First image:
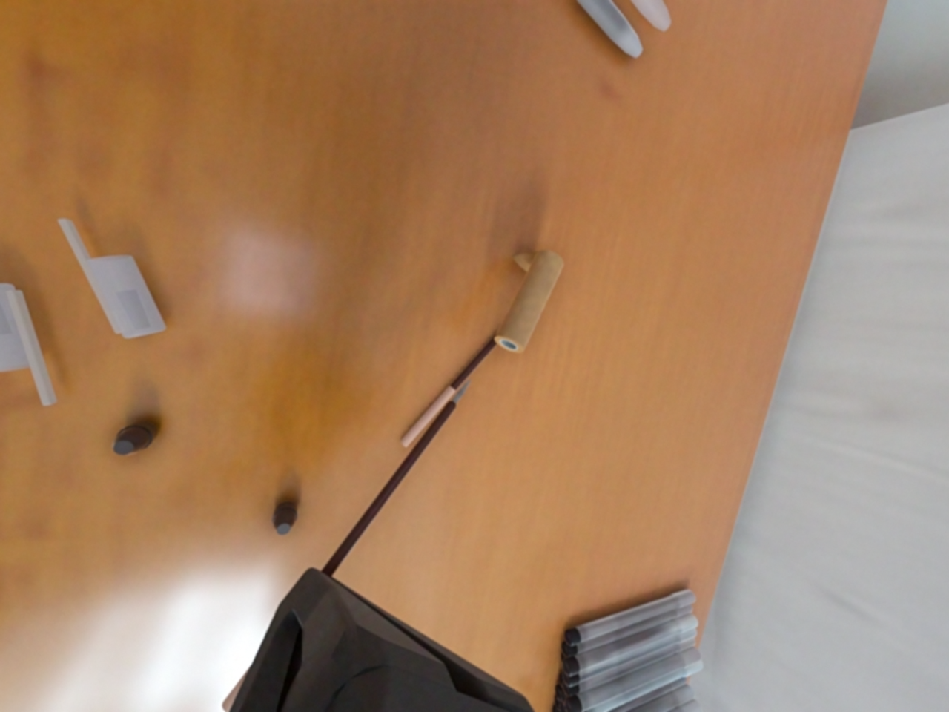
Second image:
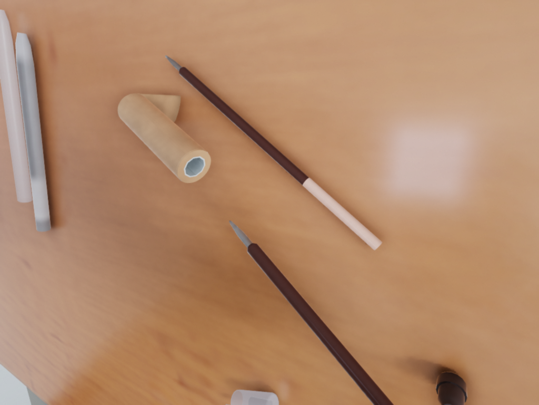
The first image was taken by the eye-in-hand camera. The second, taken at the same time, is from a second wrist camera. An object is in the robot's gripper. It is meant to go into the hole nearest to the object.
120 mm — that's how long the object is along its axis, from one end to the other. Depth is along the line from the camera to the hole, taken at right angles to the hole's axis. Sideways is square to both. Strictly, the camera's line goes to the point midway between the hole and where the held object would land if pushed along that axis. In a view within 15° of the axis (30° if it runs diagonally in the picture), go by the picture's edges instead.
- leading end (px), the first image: (470, 379)

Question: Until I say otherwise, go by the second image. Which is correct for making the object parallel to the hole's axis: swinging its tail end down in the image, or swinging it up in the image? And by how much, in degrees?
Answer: 5 deg up

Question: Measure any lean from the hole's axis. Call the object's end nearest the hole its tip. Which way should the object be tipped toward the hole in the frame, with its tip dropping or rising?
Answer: dropping
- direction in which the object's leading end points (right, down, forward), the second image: [-0.64, -0.69, 0.35]
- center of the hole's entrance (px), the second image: (194, 166)
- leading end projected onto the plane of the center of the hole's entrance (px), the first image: (492, 335)
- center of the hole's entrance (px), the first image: (508, 344)

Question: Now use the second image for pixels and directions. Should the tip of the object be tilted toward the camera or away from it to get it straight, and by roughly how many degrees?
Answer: Away from the camera, 9°

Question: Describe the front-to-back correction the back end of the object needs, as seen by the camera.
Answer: Leaning toward the camera

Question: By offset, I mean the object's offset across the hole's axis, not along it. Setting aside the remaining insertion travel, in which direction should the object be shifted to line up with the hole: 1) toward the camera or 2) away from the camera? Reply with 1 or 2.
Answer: 1

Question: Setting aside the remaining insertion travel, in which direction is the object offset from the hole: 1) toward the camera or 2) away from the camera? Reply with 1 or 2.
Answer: 2

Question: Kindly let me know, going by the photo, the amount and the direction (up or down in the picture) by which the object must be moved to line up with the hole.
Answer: Up, 5 mm

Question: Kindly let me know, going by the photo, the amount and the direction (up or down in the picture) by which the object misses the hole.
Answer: Down, 5 mm
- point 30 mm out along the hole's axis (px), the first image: (476, 410)
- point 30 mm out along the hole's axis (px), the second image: (251, 220)
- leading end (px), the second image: (229, 220)
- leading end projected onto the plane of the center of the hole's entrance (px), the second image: (194, 185)
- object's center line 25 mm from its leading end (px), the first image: (431, 432)
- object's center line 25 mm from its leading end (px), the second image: (279, 280)

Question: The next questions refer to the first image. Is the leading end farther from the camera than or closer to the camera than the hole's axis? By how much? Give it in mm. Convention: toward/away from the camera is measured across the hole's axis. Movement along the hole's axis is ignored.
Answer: 2 mm closer

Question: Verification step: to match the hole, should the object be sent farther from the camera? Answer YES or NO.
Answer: YES
